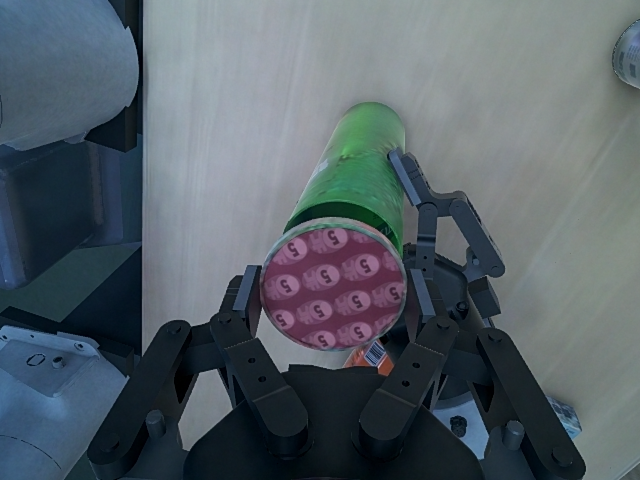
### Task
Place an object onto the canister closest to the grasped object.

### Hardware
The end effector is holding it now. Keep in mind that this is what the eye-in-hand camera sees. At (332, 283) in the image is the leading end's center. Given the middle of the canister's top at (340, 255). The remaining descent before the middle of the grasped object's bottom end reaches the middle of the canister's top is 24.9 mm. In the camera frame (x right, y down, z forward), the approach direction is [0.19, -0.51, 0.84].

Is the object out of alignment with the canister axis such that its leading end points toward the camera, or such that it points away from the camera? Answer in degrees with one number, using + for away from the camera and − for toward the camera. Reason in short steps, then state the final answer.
Leading end at (332, 283)
10 mm back along its center line: (333, 294)
If it were straight, that would be at (329, 296)
The difference has a component of 2.4 px toward the camera
At about 1.65 px/mm, that's 2.4 / 1.65 = 1.5 mm
Its tail end leans asin(1.5 / 10) = 9° that way, so its leading end points away from the camera
Answer: 9

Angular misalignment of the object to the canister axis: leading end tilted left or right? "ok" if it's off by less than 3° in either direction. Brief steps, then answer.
Leading end at (332, 283)
10 mm back along its center line: (333, 294)
If it were straight, that would be at (329, 296)
The difference has a component of 2.9 px right
At about 2.12 px/mm, that's 2.9 / 2.12 = 1.4 mm
Its tail end leans asin(1.4 / 10) = 8° that way, so its leading end points left
Answer: Left

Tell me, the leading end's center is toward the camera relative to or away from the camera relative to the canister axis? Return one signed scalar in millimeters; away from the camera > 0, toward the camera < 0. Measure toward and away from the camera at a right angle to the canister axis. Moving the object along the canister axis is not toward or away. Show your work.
Leading end at (332, 283), canister at (340, 255)
Gap along the axis ≈ 24.9 mm
Pushed straight on, it lands at (340, 256)
Its miss has a component of 1.3 px away from the camera
Scale that way ≈ 1.53 px/mm
Offset = 1.3 / 1.53 = 0.8 mm
Answer: 0.8

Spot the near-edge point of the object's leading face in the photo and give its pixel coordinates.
(348, 218)

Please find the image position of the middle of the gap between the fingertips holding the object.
(332, 281)

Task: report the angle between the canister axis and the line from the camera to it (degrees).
34°

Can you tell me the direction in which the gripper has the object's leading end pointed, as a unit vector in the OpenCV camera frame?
[0.02, -0.41, 0.91]

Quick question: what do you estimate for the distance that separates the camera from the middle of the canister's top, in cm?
22.7 cm
